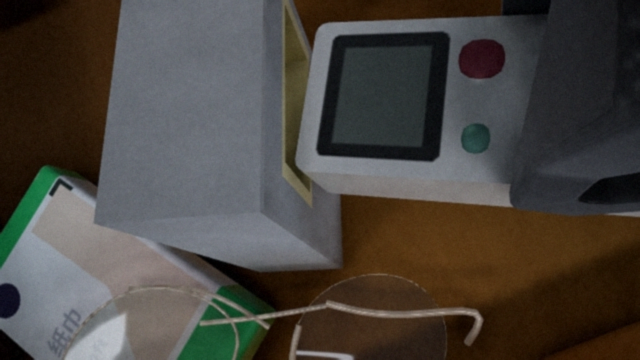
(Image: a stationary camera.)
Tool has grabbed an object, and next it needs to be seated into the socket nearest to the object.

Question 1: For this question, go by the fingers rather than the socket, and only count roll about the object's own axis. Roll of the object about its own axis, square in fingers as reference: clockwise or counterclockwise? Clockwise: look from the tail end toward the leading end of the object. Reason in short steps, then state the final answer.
Across its leading end, its midline runs from [309, 181] to [329, 48]
Square in the fingers, that would run from [305, 177] to [332, 53]
So it's rolled about 8° counterclockwise
Final answer: Counterclockwise
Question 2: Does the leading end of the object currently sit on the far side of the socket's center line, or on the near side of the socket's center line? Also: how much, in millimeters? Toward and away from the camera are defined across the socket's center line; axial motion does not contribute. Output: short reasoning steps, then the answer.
Leading end at [319, 112], socket at [298, 103]
Gap along the axis ≈ 6.0 mm
Pushed straight in, it lands at [298, 114]
Its miss has a component of 0.9 px to the near side
Scale that way ≈ 0.74 px/mm
Offset = 0.9 / 0.74 = 1.2 mm
Final answer: 1.2 mm to the near side
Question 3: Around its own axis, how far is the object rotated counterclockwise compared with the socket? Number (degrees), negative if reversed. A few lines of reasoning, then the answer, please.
Across its leading end, its midline runs from [309, 181] to [329, 48]
Matched to the socket, that would run from [308, 180] to [330, 49]
So it's rolled about 2° counterclockwise
Final answer: +2
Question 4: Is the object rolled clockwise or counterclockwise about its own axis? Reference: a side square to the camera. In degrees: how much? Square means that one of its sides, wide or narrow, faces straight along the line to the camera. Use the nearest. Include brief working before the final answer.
Across its leading end, its midline runs from [309, 181] to [329, 48]
Square to the camera, that would run from [318, 182] to [321, 38]
So it's rolled about 22° clockwise
Final answer: 22° clockwise
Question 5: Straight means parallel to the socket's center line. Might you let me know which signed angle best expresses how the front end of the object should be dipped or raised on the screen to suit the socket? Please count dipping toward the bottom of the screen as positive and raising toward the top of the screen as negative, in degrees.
+7°
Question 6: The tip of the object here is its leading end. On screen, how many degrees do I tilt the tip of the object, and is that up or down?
7°, down
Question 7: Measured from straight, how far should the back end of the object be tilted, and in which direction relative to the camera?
10°, away from the camera
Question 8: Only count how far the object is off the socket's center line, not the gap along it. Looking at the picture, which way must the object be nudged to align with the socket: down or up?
Up
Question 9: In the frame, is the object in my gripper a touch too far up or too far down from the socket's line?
down
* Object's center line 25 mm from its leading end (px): [411, 114]
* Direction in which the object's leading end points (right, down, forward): [-0.94, -0.07, 0.32]
